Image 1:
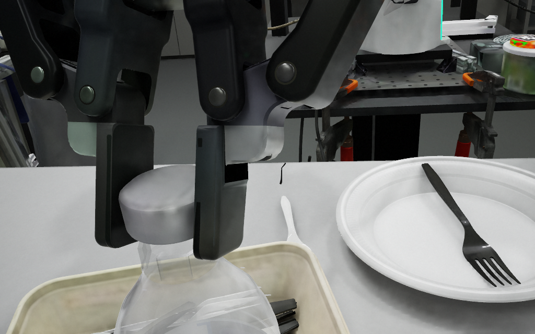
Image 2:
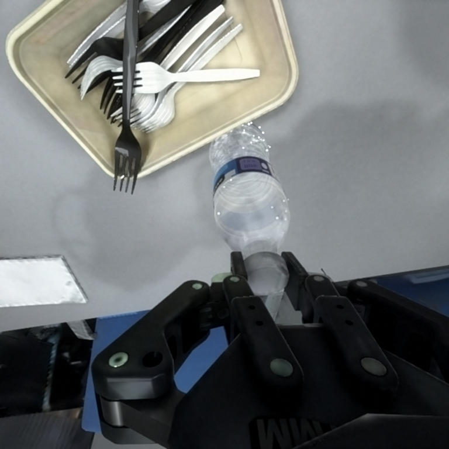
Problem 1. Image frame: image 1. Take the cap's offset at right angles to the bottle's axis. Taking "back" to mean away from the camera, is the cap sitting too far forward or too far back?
too far back

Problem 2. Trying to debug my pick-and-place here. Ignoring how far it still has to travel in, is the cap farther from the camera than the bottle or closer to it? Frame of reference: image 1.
Farther

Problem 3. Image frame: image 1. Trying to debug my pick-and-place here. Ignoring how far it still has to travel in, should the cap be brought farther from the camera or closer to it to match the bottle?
Closer
